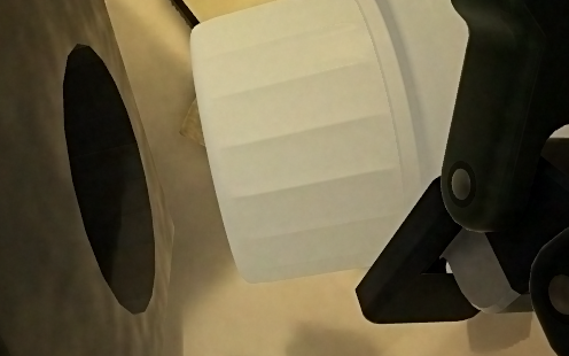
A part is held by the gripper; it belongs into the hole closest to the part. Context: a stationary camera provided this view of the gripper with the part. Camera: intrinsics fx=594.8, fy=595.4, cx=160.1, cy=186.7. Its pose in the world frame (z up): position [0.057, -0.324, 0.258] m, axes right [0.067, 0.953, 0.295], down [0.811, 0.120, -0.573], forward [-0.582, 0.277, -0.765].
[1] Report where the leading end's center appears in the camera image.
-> (218, 156)
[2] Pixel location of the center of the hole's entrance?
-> (117, 178)
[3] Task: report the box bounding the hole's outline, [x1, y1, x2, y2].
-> [63, 43, 154, 313]
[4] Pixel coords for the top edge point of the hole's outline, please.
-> (87, 44)
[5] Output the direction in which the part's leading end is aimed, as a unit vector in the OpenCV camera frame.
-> [-0.96, 0.20, 0.18]
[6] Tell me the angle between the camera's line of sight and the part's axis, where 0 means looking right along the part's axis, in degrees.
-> 86°
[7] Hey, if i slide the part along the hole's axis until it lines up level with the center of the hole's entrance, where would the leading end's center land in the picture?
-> (122, 177)
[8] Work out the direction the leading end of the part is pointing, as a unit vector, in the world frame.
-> [0.00, -0.85, -0.53]
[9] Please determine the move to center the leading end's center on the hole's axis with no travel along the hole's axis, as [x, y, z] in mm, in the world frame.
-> [2.9, -2.1, 3.2]
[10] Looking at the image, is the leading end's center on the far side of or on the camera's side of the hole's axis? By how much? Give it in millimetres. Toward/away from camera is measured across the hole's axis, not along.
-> far side, 4.8 mm
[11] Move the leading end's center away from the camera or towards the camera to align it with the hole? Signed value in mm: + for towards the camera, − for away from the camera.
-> 4.8
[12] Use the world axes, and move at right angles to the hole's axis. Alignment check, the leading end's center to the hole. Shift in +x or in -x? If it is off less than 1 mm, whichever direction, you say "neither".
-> +x
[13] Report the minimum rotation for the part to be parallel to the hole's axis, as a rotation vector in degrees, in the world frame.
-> [1, 0, 0]
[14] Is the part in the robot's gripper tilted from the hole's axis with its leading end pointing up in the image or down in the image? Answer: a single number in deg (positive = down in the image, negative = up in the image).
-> 0
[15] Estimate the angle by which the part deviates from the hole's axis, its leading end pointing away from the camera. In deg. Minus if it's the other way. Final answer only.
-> -1
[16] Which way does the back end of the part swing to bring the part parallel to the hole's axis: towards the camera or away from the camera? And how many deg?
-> towards, 1°
